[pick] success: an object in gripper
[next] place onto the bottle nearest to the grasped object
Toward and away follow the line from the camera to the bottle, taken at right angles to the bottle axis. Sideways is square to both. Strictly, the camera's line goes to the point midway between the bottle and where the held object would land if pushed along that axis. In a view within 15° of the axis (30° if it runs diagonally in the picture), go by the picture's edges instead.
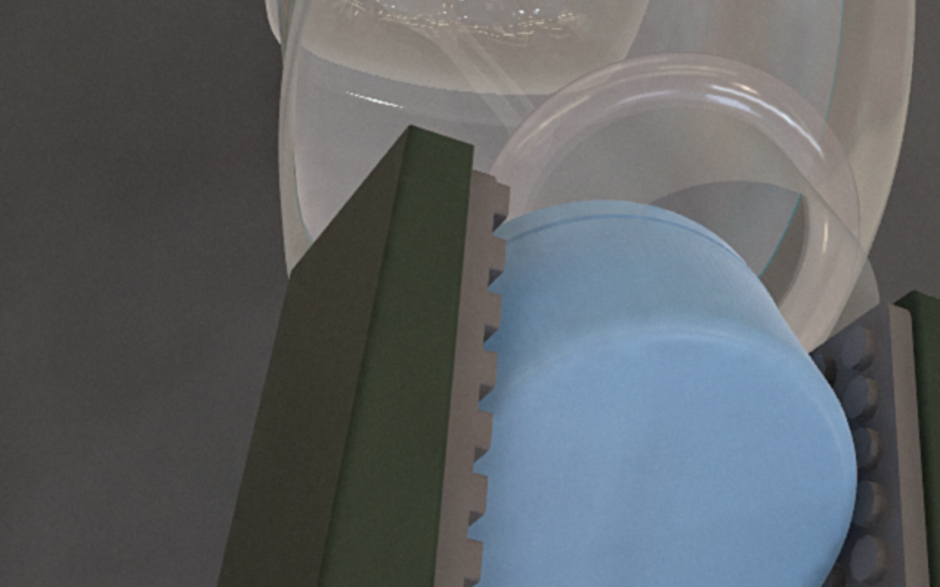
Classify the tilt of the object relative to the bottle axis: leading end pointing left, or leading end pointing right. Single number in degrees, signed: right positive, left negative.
-2
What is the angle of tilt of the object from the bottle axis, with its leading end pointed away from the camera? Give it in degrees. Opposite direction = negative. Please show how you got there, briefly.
If it were straight, the object would be seen about 29° from end-on
It's seen about 33° from end-on
Its tail end leans 33 - 29 = 4° farther from the camera, so its leading end points closer to the camera
Answer: -4
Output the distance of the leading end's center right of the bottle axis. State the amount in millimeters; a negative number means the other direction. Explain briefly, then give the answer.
Leading end at (580, 385), bottle at (669, 248)
Gap along the axis ≈ 14.7 mm
Pushed straight on, it lands at (548, 305)
Its miss has a component of 134.0 px left
Scale that way ≈ 11.91 px/mm
Offset = 134.0 / 11.91 = 11.3 mm
Answer: -11.3
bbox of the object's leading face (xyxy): [375, 197, 774, 558]
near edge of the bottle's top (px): (589, 77)
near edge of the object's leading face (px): (496, 222)
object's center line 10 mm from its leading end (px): (613, 455)
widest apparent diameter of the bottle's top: 401 px
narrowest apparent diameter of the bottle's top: 357 px
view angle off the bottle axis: 27°
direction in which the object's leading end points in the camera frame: [-0.22, -0.38, 0.90]
